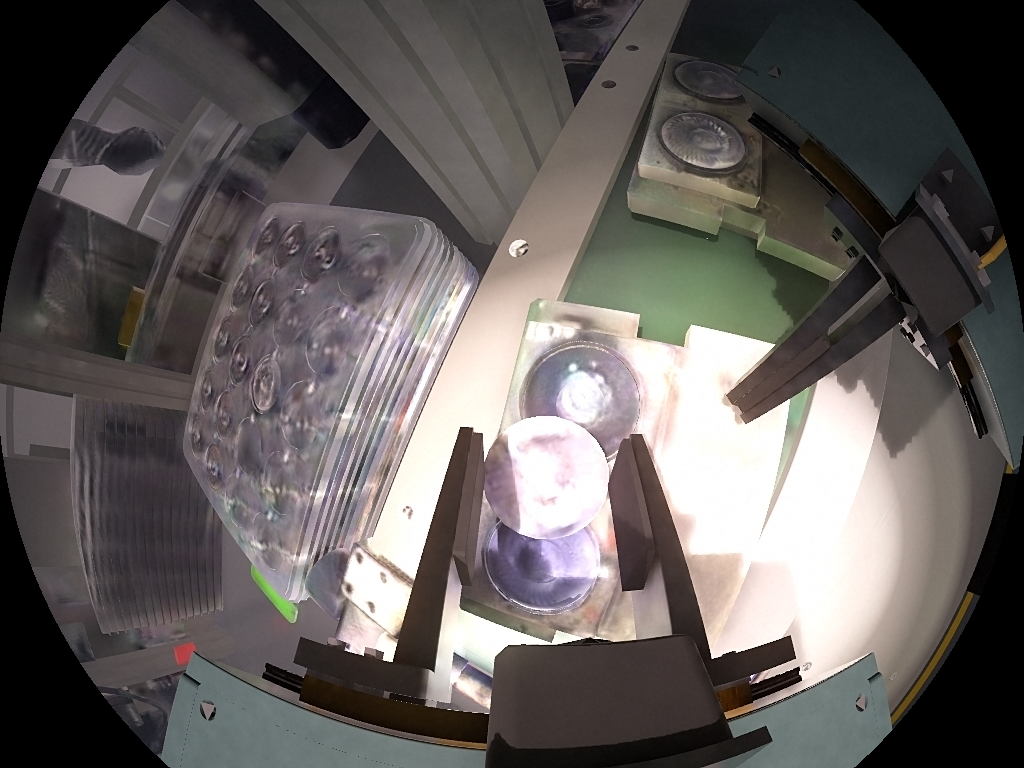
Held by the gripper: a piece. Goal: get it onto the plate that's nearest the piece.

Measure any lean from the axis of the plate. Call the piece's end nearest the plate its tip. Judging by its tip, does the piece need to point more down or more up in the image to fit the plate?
up
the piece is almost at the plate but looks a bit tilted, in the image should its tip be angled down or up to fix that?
its tip should be angled up.
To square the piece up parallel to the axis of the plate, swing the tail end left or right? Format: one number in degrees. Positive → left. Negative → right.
16
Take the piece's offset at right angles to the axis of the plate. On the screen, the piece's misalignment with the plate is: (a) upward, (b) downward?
(a) upward
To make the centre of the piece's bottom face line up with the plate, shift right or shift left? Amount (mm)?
Right, 3 mm
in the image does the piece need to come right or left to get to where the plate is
right
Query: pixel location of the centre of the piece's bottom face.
(546, 475)
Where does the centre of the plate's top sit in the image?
(562, 487)
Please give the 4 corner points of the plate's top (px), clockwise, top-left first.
(525, 319), (676, 346), (593, 642), (457, 595)
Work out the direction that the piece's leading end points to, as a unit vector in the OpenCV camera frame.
[0.01, 0.44, 0.90]
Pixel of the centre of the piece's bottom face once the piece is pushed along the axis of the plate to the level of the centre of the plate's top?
(554, 472)
